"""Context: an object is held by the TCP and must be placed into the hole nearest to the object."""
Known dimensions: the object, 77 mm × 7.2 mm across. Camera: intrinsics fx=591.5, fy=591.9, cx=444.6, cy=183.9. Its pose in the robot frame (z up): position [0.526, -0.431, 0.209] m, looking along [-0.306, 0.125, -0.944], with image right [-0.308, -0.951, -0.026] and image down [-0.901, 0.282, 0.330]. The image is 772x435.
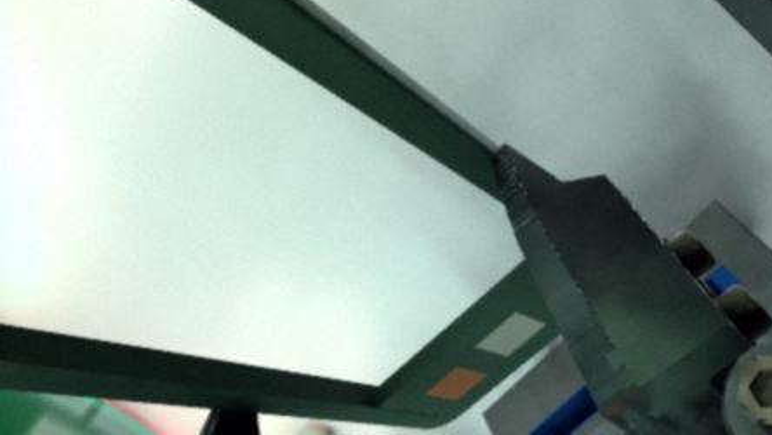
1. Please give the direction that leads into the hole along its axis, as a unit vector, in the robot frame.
[-0.71, -0.44, -0.55]
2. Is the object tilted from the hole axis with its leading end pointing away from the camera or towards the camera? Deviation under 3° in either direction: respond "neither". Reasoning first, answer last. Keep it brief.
If it were straight, the object would be seen about 34° from end-on
It's seen about 30° from end-on
Its tail end leans 34 - 30 = 4° towards the camera, so its leading end points away from the camera
Answer: Away
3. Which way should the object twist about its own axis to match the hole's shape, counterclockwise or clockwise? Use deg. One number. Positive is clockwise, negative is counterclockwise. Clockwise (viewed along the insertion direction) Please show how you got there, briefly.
Across its leading end, its midline runs from [446, 414] to [625, 266]
Matched to the hole, that would run from [447, 417] to [623, 263]
So it's rolled about 2° clockwise
Answer: -2
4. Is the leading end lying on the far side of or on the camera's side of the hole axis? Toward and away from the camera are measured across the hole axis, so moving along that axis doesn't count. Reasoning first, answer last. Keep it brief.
Leading end at [531, 343], hole at [622, 370]
Gap along the axis ≈ 35.5 mm
Pushed straight in, it lands at [591, 360]
Its miss has a component of 32.1 px away from the camera
Scale that way ≈ 2.95 px/mm
Offset = 32.1 / 2.95 = 10.9 mm
Answer: Far side
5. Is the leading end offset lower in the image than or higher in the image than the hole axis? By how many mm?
Higher, 0.3 mm
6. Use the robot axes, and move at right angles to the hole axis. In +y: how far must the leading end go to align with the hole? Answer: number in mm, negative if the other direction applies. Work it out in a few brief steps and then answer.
Move down in the image ≈ 0.3 mm, along [-0.70, 0.49, 0.52]
Move away from the camera ≈ -10.9 mm, along [0.04, 0.75, -0.66]
y: 0.3 × 0.49 + -10.9 × 0.75 = -8.0 mm
Answer: -8.0
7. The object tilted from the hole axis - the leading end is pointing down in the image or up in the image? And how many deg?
Down, 1°
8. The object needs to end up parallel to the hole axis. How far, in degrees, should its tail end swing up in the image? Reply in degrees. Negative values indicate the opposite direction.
-1
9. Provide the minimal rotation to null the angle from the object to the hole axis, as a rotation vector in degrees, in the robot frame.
[-3, 1, 3]
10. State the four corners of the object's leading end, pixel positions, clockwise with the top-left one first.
[441, 403], [618, 256], [634, 276], [450, 425]
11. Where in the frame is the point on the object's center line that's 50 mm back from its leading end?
[423, 307]
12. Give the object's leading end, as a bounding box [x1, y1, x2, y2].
[441, 256, 634, 425]
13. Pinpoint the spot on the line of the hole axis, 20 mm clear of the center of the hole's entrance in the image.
[591, 362]
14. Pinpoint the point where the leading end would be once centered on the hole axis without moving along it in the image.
[564, 354]
